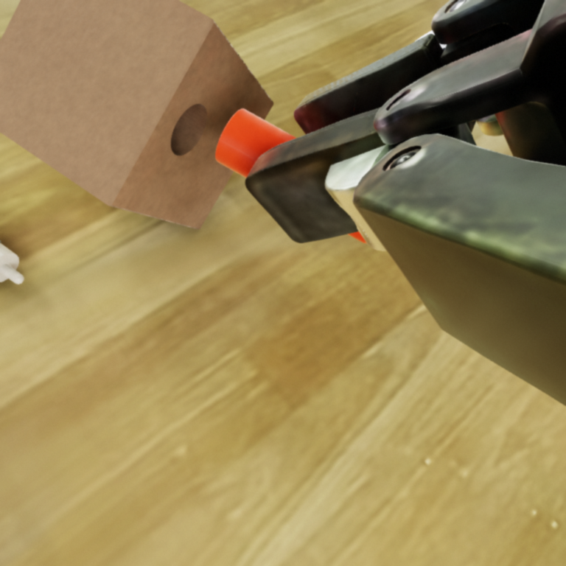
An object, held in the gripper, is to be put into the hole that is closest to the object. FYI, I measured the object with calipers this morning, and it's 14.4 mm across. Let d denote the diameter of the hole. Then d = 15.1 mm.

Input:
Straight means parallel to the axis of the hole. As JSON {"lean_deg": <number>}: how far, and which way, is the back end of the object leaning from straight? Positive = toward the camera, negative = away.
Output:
{"lean_deg": -8}

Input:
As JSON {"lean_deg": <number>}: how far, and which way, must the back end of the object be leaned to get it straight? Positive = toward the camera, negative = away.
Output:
{"lean_deg": 8}

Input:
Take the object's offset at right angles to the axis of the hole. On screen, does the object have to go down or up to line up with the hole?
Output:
Down

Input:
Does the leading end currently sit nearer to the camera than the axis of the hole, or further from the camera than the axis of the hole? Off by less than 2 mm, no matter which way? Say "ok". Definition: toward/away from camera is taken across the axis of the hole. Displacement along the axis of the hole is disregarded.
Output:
nearer

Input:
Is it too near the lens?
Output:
Yes

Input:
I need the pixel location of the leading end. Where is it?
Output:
(230, 135)

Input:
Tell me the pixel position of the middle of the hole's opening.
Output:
(189, 130)

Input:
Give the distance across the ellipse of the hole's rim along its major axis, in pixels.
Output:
57 px

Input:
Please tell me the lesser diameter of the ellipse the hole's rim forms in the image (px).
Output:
28 px

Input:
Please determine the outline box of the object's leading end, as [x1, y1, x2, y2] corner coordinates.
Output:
[214, 108, 245, 161]

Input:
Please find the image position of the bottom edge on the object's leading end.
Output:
(216, 161)

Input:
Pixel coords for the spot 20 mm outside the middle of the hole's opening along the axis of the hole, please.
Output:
(249, 167)

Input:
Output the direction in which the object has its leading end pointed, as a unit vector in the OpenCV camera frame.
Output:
[-0.86, -0.50, 0.06]

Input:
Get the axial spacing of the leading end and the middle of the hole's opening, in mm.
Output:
14.5 mm

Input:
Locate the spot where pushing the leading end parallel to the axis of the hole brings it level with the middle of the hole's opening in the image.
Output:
(184, 107)

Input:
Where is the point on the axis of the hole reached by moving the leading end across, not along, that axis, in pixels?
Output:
(232, 156)
